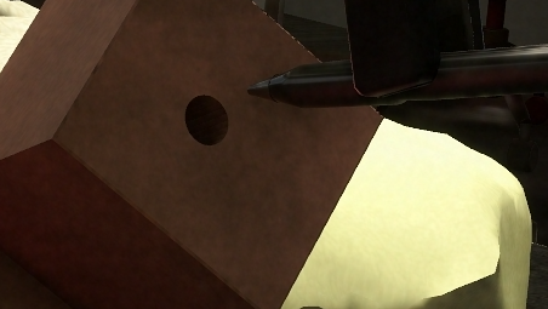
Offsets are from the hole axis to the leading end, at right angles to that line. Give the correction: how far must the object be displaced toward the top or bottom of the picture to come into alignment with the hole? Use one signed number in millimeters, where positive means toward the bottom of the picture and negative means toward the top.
+2.7 mm
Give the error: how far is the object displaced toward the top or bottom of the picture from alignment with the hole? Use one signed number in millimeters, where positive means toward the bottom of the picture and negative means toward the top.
-2.7 mm
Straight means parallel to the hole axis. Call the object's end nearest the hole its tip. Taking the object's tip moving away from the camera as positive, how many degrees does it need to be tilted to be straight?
3°
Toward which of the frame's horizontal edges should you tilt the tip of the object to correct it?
Toward the bottom edge
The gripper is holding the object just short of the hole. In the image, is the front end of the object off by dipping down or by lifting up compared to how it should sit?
up
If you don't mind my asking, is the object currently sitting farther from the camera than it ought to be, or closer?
farther
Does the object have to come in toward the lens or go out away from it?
in
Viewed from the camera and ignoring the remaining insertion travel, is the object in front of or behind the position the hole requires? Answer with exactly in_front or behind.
behind
